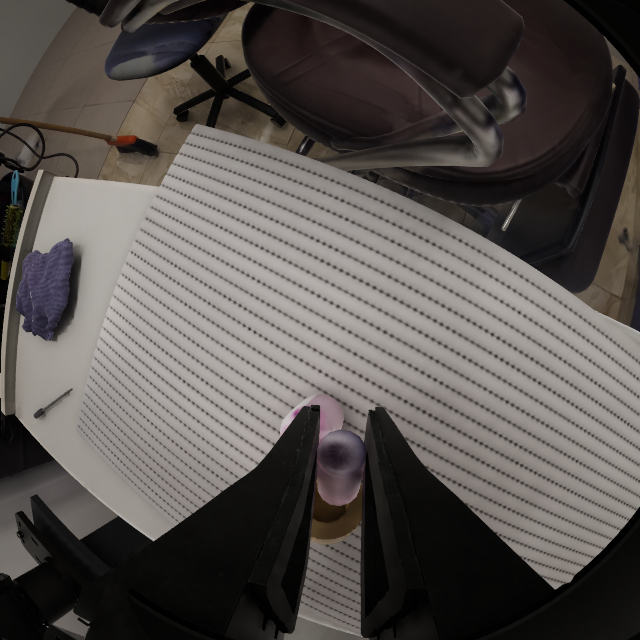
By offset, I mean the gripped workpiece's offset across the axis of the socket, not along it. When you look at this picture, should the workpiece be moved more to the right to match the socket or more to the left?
left

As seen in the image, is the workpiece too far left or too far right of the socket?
Too far right

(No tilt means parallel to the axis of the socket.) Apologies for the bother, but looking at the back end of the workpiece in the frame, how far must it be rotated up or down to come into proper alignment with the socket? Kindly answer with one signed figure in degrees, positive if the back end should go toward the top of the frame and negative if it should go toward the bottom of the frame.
-2°

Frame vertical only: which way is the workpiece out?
Toward the bottom

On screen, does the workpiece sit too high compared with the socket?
No

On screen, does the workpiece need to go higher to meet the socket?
Yes
